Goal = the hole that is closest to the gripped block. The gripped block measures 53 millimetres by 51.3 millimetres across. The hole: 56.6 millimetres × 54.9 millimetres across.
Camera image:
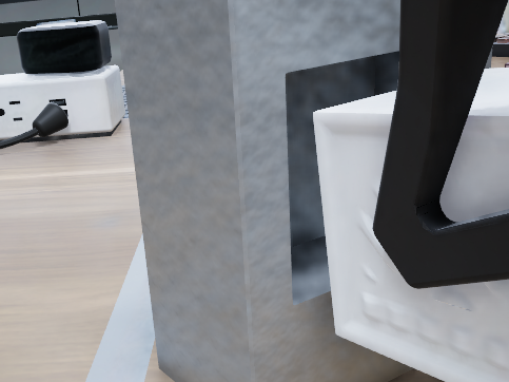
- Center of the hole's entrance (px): (378,170)
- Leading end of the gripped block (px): (408,198)
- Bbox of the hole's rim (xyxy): [285, 38, 461, 306]
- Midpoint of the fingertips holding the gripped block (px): (491,218)
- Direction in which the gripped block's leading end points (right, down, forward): [-0.49, -0.18, 0.85]
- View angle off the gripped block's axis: 49°
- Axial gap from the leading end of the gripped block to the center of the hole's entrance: 9.5 mm
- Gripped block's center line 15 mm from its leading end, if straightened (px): (463,213)
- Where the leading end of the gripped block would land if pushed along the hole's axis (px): (377,190)
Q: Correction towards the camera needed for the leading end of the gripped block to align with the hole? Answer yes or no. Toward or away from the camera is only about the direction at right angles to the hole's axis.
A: Yes
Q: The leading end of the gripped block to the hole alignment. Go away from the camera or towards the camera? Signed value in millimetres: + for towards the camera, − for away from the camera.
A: 1.8
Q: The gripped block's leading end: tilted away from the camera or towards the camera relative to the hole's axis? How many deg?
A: 4° away
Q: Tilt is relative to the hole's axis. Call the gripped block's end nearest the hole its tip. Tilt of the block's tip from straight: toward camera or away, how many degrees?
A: Away, 4°
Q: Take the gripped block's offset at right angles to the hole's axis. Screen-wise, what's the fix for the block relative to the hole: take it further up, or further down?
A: Take it further up on the screen.
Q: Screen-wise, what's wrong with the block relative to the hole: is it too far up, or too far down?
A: It's too far down on the screen.
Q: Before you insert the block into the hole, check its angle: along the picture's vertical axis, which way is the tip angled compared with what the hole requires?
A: Down
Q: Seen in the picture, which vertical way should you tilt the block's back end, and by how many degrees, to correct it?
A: Down, 5°
